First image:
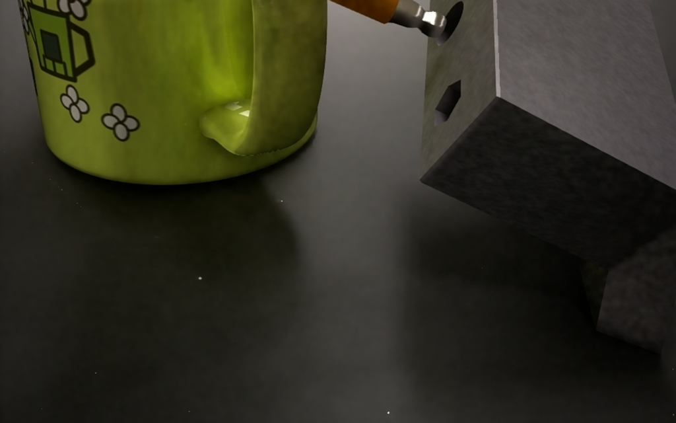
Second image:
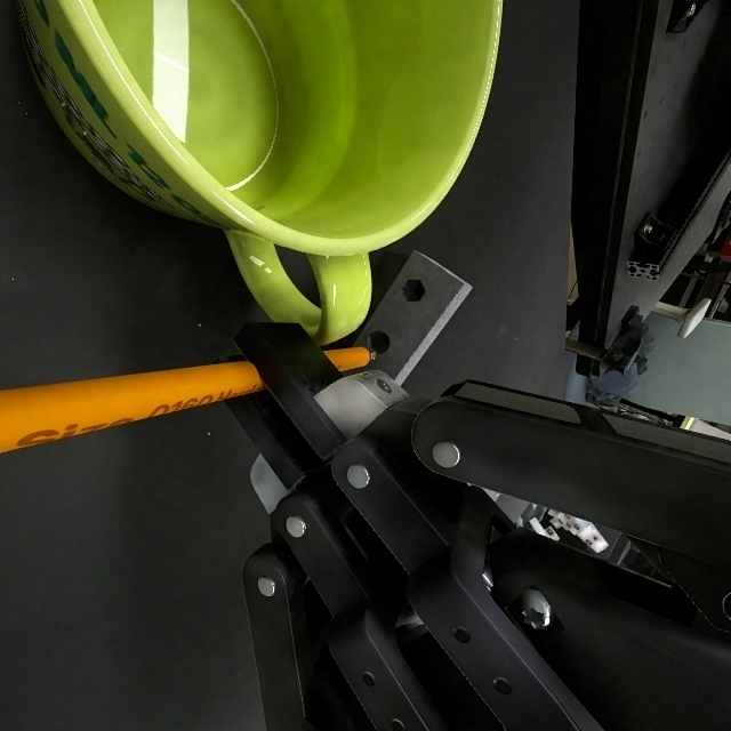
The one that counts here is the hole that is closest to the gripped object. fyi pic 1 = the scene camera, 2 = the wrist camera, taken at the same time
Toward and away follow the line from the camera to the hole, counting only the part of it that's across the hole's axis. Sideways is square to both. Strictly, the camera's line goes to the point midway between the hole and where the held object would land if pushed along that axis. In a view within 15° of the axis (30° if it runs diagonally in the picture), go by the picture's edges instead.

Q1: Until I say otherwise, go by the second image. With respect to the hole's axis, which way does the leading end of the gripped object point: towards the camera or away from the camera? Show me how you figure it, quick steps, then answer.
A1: If it were straight, the gripped object would be seen about 22° from end-on
It's seen about 25° from end-on
Its back end leans 25 - 22 = 3° away from the camera, so its leading end points towards the camera
Final answer: Towards
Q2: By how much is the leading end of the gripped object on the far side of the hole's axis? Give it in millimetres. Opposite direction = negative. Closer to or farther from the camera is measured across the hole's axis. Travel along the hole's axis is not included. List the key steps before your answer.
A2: The second image: leading end at (372, 354), hole at (378, 342)
The first image: leading end at (442, 28), hole at (449, 23)
Let g be the gap along the axis, d the offset away from the second image's camera, and s the offset downward in the second image
s ≈ 3.7 mm
In the second image it looks 4.2 mm out along the axis: 0.34 g + 0.94 d - 0.03 s = 4.2
In the first image it looks 0.8 mm out along the axis: 0.95 g - 0.14 d - 0.27 s = 0.8
Solving: g = 2.4 mm, d = 3.7 mm
Final answer: 3.7
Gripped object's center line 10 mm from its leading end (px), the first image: (398, 9)
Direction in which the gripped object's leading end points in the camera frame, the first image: [0.92, 0.34, 0.20]
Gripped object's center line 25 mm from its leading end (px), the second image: (344, 359)
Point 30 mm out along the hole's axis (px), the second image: (350, 352)
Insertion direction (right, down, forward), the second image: [0.36, -0.18, 0.92]
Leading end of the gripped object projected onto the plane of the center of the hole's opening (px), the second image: (374, 353)
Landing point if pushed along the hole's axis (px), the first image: (452, 33)
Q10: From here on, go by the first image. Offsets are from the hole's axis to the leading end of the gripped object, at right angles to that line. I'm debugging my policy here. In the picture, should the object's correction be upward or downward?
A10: Upward
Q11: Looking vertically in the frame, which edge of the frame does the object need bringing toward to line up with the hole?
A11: The top edge
